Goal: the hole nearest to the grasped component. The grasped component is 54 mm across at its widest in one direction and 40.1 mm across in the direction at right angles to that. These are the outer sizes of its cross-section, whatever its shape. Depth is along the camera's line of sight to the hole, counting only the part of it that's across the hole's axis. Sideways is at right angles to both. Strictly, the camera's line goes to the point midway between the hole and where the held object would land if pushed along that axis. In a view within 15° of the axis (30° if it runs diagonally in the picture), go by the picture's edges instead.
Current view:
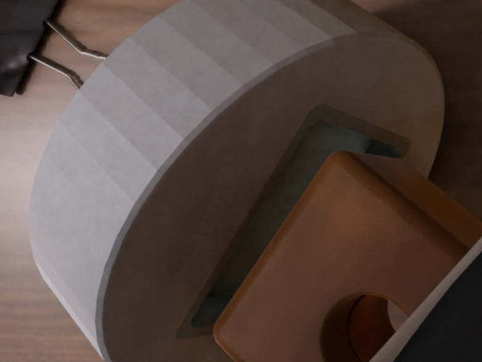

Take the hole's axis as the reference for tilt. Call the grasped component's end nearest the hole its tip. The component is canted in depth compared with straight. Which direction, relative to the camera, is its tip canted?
Toward the camera

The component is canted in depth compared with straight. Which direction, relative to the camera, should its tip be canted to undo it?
Away from the camera

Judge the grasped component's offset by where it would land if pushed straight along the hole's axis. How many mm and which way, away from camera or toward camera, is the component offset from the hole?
4.8 mm toward the camera.
